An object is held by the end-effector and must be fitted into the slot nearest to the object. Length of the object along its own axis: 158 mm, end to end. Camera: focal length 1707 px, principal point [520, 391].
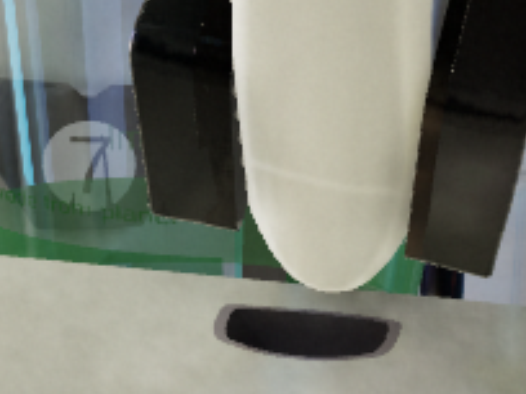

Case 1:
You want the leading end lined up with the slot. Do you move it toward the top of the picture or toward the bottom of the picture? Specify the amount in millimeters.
1.1 mm down

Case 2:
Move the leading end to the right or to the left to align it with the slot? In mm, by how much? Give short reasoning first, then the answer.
Leading end at [328, 283], slot at [305, 334]
Gap along the axis ≈ 8.1 mm
Pushed straight in, it lands at [351, 320]
Its miss has a component of 45.7 px to the right
Scale that way ≈ 11.01 px/mm
Offset = 45.7 / 11.01 = 4.2 mm
Final answer: 4.2 mm left

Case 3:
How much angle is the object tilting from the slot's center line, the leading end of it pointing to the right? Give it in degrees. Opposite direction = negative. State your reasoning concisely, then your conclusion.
Leading end at [328, 283]
30 mm back along its center line: [328, 109]
If it were straight, that would be at [219, 105]
The difference has a component of 106.7 px to the right
At about 14.34 px/mm, that's 106.7 / 14.34 = 7.4 mm
Its tail end leans asin(7.4 / 30) = 14° that way, so its leading end points to the left
Final answer: -14

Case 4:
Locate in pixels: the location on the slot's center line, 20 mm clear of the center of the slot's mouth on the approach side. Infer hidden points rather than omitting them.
[238, 237]

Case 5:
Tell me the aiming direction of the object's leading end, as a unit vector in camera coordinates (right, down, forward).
[-0.11, 0.34, 0.94]

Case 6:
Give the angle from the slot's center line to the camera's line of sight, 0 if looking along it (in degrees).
27
